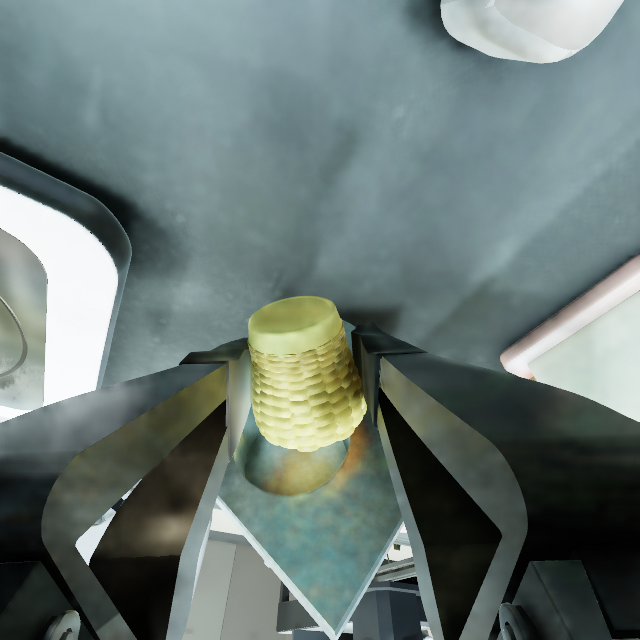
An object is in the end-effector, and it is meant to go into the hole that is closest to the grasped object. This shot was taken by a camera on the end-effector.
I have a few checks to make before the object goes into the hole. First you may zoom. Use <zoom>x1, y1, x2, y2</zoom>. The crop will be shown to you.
<zoom>120, 280, 400, 560</zoom>
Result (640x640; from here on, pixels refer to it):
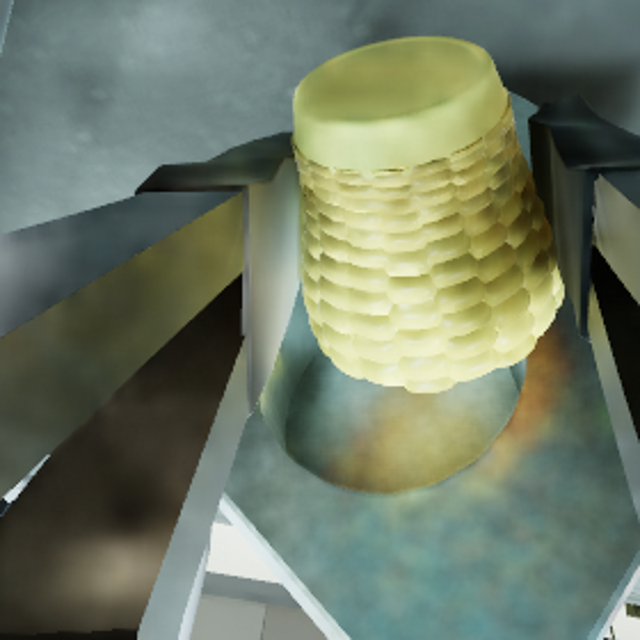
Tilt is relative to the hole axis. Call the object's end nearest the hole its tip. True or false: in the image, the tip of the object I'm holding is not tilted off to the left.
True
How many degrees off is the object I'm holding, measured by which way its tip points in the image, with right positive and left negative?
5°
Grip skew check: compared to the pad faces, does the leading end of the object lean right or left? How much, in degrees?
right, 7°
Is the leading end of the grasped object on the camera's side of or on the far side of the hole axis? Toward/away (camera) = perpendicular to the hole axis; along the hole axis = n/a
far side
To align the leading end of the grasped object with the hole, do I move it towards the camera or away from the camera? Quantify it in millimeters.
towards, 4 mm
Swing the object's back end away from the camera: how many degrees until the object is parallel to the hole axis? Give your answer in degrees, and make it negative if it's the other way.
-17
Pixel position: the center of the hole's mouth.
(392, 349)
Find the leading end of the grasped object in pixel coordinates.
(438, 294)
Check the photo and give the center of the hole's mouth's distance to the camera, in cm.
11.7 cm
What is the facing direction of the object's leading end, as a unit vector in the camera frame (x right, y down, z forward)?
[0.15, 0.89, 0.44]
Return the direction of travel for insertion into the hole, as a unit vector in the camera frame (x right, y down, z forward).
[0.03, 0.74, 0.67]
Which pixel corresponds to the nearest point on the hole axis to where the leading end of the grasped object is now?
(389, 328)
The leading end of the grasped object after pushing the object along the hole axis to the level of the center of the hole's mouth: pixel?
(440, 315)
